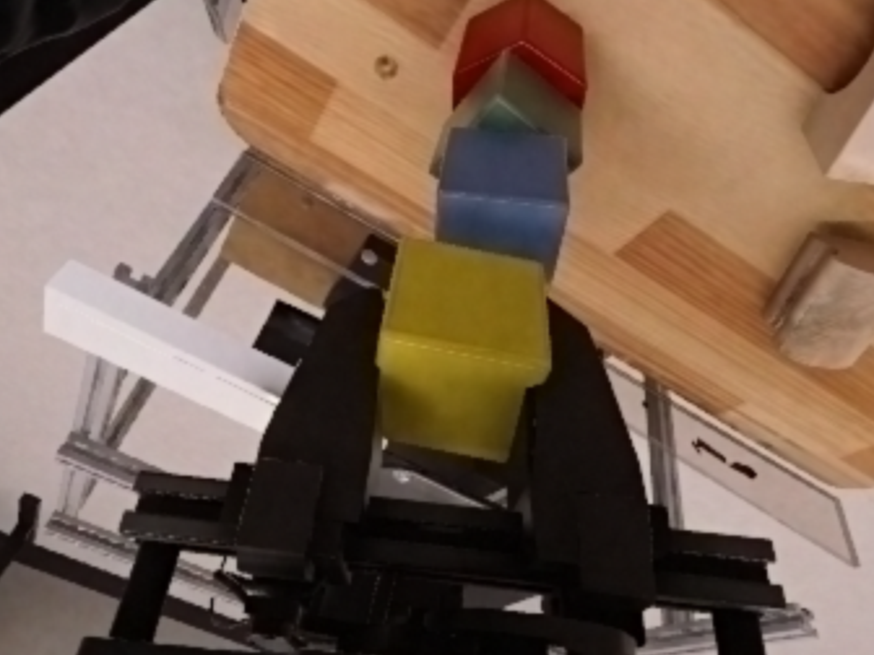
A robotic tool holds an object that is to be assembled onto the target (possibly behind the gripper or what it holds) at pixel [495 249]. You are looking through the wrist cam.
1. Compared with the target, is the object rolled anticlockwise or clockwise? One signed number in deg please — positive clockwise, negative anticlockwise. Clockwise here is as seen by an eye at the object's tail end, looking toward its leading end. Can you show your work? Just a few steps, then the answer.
Across its leading end, its midline runs from x=392, y=287 to x=524, y=313
Matched to the target, that would run from x=392, y=294 to x=526, y=306
So it's rolled about 8° clockwise
Answer: 8
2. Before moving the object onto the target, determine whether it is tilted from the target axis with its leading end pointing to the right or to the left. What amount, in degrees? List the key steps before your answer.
Leading end at x=458, y=300
20 mm back along its center line: x=451, y=368
If it were straight, that would be at x=443, y=373
The difference has a component of 7.0 px to the right
At about 5.24 px/mm, that's 7.0 / 5.24 = 1.3 mm
Its tail end leans asin(1.3 / 20) = 4° that way, so its leading end points to the left
Answer: 4° left
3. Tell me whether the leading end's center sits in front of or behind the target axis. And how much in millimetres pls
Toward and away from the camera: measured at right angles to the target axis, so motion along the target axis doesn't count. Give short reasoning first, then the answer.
Leading end at x=458, y=300, target at x=495, y=249
Gap along the axis ≈ 18.0 mm
Pushed straight on, it lands at x=469, y=247
Its miss has a component of 1.5 px away from the viewer
Scale that way ≈ 3.29 px/mm
Offset = 1.5 / 3.29 = 0.5 mm
Answer: 0.5 mm behind
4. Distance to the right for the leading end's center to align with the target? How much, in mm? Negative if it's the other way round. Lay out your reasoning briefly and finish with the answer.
Leading end at x=458, y=300, target at x=495, y=249
Gap along the axis ≈ 18.0 mm
Pushed straight on, it lands at x=469, y=247
Its miss has a component of 25.7 px to the left
Scale that way ≈ 4.3 px/mm
Offset = 25.7 / 4.3 = 6.0 mm
Answer: 6.0
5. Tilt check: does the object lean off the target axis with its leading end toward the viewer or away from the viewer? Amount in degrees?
5° away
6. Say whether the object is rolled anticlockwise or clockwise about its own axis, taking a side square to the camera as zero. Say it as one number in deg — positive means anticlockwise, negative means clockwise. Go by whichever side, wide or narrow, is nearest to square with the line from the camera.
-7
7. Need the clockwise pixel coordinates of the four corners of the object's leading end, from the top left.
x=401, y=231, x=545, y=259, x=507, y=359, x=384, y=335
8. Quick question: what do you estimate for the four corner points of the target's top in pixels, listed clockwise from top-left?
x=435, y=190, x=571, y=205, x=548, y=302, x=432, y=286
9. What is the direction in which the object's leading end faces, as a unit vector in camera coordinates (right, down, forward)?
[0.14, -0.67, 0.73]
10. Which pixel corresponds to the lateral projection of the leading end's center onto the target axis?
x=486, y=304
